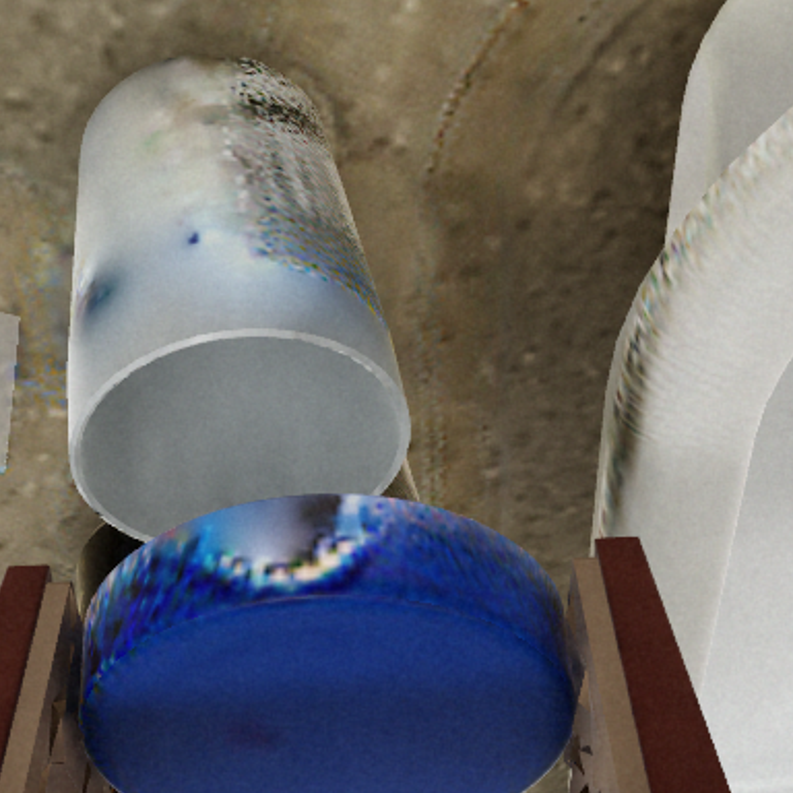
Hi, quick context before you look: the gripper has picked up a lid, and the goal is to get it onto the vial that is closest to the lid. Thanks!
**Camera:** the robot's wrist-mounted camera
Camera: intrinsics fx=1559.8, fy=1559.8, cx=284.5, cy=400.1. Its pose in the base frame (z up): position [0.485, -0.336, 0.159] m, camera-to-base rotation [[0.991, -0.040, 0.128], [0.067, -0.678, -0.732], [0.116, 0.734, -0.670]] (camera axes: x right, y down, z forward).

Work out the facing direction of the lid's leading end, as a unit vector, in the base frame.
[0.10, 0.02, -0.99]

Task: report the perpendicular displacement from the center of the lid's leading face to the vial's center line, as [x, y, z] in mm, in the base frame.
[-2.8, -15.7, 0.0]

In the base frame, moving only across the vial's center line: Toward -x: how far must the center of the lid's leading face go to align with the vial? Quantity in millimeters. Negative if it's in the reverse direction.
+2.8

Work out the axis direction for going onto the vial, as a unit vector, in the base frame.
[0.00, 0.00, -1.00]

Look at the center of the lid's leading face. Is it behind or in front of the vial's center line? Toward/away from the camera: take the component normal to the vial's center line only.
In front

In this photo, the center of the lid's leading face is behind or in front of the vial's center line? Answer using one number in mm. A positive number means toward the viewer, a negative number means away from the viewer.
+15.1

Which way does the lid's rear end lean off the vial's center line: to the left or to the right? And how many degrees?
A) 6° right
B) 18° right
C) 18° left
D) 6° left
D

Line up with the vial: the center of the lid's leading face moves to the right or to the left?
Left

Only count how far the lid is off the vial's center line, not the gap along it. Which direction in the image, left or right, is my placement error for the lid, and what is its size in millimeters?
Right, 5.2 mm

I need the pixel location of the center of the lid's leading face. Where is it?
[324, 639]

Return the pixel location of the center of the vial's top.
[242, 453]

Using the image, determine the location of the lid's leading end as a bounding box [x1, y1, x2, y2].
[85, 490, 562, 757]

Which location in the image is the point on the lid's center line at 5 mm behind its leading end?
[326, 690]

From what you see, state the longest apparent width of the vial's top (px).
344

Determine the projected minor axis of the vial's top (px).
221

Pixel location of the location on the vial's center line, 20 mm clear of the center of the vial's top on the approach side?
[262, 608]

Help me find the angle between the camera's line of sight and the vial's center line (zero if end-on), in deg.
50

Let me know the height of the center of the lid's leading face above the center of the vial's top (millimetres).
34.4

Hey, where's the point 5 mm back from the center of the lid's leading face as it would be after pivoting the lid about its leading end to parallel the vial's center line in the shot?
[332, 690]

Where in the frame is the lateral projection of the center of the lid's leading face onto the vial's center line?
[278, 738]

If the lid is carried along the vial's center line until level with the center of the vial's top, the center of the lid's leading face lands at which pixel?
[277, 348]
